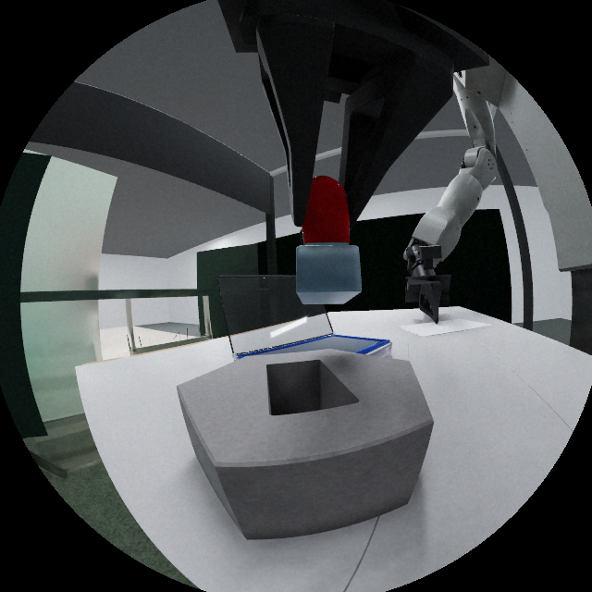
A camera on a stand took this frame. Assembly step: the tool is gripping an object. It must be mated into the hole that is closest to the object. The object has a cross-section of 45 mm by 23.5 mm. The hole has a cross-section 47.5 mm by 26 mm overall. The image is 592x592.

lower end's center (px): (325, 299)
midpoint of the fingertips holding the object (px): (321, 224)
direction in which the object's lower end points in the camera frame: [0.00, 0.99, -0.13]
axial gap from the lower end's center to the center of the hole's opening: 29 mm
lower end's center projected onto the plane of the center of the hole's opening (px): (328, 361)
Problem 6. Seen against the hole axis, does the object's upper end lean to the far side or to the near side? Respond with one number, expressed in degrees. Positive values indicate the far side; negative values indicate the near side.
8
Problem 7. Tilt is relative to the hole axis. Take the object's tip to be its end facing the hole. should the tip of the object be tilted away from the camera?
yes
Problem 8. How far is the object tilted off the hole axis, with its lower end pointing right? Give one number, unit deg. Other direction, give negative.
-3
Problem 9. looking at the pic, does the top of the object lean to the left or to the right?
right
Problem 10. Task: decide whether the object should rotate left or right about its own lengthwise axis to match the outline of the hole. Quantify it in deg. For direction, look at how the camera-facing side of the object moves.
13° right
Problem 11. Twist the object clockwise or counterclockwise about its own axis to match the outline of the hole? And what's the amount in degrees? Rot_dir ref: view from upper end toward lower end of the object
13° counterclockwise
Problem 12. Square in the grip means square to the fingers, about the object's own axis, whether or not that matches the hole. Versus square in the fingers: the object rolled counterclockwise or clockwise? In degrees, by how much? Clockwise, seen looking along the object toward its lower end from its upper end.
13° clockwise
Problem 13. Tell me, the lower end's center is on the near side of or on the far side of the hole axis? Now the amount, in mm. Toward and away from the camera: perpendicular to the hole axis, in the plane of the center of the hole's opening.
21 mm to the far side
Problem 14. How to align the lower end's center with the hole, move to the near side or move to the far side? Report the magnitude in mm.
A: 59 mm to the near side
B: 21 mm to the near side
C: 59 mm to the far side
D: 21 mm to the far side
B
